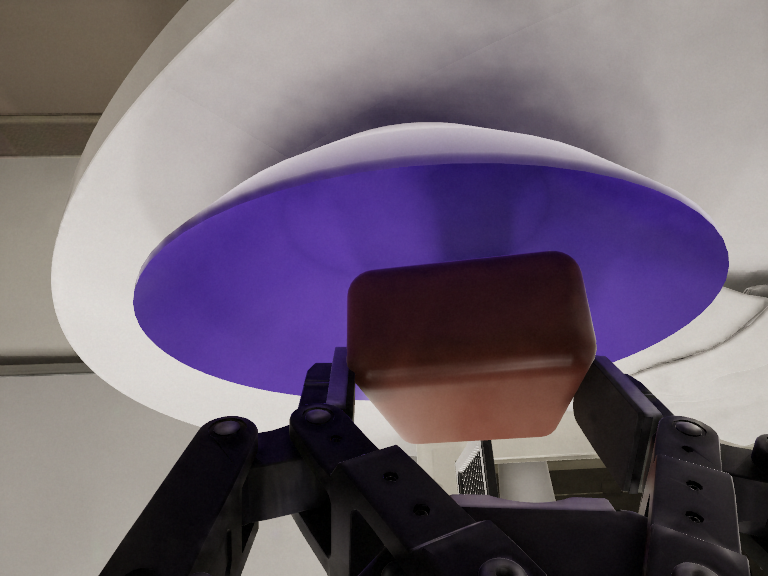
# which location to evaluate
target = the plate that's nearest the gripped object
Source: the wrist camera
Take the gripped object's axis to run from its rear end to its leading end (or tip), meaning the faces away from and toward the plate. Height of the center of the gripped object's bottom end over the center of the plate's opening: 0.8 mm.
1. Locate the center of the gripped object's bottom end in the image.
(465, 318)

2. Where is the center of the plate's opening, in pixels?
(423, 331)

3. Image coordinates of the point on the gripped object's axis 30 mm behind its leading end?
(473, 402)

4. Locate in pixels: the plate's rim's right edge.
(698, 307)

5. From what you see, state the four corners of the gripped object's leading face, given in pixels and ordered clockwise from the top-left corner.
(355, 267), (565, 243), (538, 353), (403, 364)

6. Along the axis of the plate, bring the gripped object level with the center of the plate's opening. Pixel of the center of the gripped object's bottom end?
(464, 316)

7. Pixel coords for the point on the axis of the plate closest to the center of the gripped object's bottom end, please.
(423, 333)

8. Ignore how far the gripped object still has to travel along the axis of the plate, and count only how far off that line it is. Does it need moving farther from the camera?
Yes.

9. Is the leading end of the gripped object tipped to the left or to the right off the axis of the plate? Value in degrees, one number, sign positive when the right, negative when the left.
1

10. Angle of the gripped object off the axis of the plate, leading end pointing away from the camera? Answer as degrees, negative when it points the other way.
0
